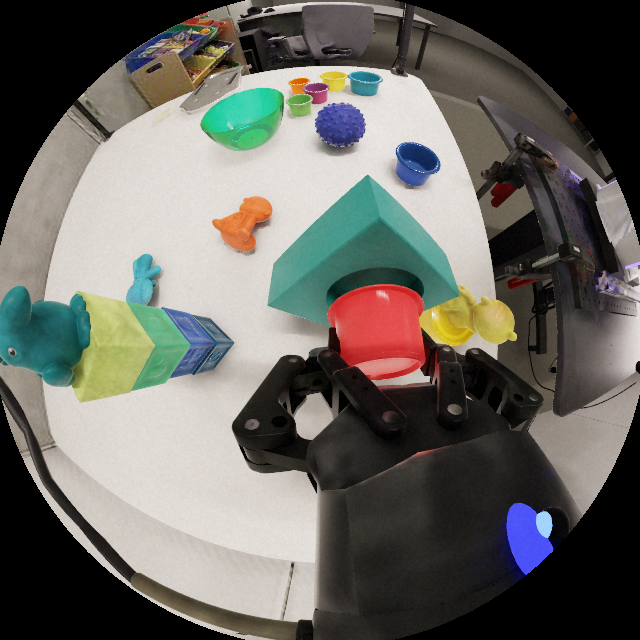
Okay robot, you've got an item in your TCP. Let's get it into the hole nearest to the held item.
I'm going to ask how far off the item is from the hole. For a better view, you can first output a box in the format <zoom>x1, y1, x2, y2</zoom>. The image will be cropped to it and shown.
<zoom>280, 230, 440, 390</zoom>
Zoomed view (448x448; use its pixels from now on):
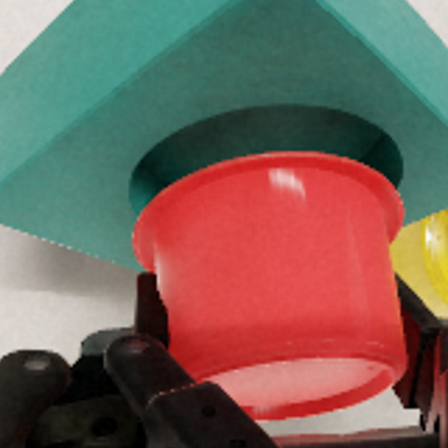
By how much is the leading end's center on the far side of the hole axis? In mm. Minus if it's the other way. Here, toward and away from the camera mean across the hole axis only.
0
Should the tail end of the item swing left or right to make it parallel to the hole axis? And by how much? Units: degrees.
Left, 1°
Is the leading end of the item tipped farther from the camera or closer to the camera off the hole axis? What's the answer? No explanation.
Farther
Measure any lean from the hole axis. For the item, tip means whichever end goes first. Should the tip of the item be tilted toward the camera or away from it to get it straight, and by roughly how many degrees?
Toward the camera, 3°
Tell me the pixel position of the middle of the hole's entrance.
(267, 191)
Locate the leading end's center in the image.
(268, 230)
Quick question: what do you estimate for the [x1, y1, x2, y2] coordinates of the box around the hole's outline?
[129, 104, 403, 251]
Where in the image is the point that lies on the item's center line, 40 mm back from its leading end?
(286, 380)
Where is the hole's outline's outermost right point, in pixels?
(402, 176)
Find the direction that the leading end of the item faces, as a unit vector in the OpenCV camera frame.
[0.00, -0.88, 0.48]
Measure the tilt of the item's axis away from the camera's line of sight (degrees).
60°
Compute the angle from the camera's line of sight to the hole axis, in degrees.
60°
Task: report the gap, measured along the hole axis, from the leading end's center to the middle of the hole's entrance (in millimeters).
11 mm
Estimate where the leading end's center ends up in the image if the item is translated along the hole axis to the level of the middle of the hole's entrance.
(264, 192)
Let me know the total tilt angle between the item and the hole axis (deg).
3°
